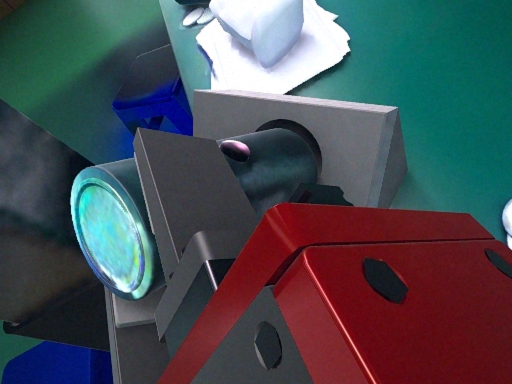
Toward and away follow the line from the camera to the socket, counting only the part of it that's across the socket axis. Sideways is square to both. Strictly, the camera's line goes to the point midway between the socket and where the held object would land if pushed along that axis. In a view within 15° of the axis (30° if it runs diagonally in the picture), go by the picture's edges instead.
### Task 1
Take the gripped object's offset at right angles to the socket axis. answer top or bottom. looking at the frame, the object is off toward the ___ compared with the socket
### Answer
bottom
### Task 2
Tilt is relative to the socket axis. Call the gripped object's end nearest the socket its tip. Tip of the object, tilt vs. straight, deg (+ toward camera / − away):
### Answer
8°
